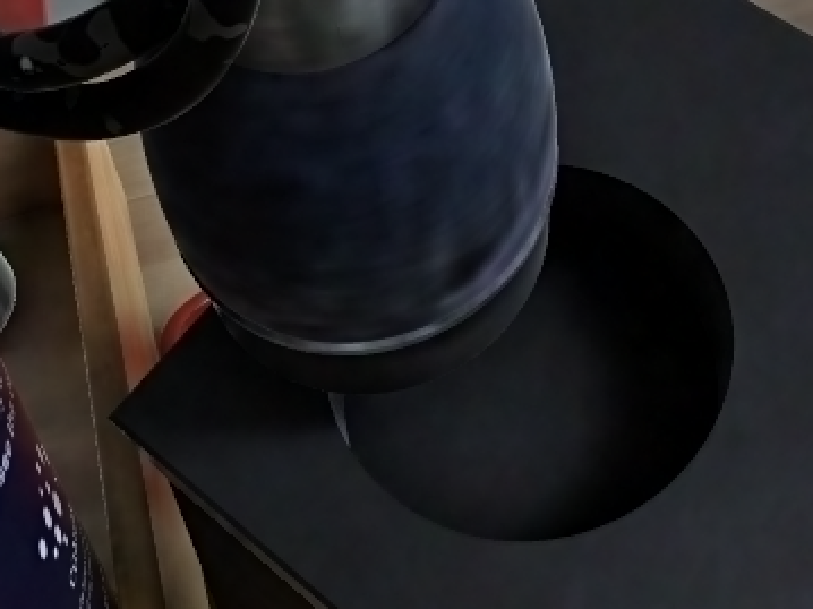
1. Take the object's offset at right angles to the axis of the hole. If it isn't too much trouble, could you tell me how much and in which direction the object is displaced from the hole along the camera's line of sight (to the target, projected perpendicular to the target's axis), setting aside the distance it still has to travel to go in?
14.7 mm away from the camera
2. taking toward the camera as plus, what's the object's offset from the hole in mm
-14.7 mm
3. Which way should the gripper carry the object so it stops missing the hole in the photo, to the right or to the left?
It should carry it to the right.
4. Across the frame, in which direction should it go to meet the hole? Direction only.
right
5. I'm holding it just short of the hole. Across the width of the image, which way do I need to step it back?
To the right.
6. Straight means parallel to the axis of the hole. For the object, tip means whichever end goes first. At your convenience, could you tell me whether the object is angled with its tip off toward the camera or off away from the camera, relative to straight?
Toward
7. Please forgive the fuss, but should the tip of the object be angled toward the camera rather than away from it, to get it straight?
No
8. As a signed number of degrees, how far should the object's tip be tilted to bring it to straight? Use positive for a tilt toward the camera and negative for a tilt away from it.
-2°
